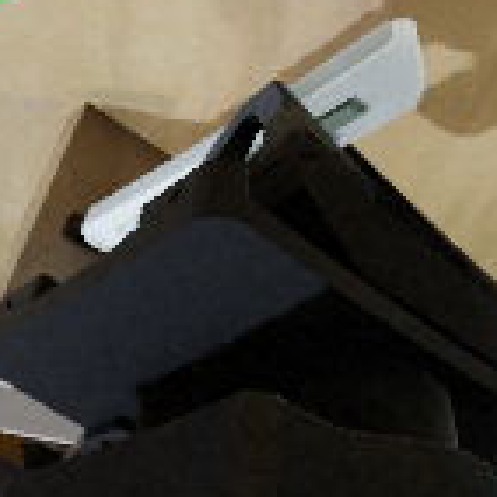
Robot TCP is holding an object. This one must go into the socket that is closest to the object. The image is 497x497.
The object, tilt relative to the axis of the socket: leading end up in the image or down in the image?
Up
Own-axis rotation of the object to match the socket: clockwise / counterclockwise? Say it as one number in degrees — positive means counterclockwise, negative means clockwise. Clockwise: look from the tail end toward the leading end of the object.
-1
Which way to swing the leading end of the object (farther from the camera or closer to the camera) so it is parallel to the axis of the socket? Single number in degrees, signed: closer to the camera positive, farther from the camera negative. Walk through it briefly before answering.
If it were straight, the object would be seen about 36° from end-on
It's seen about 36° from end-on
Its tail end leans 36 - 36 = 0°
Answer: 0
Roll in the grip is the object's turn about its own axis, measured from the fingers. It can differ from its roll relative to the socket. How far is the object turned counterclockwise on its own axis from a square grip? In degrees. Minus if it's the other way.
6
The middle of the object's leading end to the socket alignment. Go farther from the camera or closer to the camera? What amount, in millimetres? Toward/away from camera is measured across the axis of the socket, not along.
Farther, 2.4 mm
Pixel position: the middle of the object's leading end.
[98, 236]
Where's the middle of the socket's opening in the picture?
[94, 238]
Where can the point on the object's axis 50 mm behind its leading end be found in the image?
[177, 195]
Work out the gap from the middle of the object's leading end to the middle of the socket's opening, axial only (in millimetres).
6.1 mm
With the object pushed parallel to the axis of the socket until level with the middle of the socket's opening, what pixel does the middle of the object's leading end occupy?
[90, 241]
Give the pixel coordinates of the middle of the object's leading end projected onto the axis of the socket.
[102, 233]
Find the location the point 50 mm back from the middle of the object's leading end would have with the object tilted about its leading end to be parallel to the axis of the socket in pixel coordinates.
[172, 189]
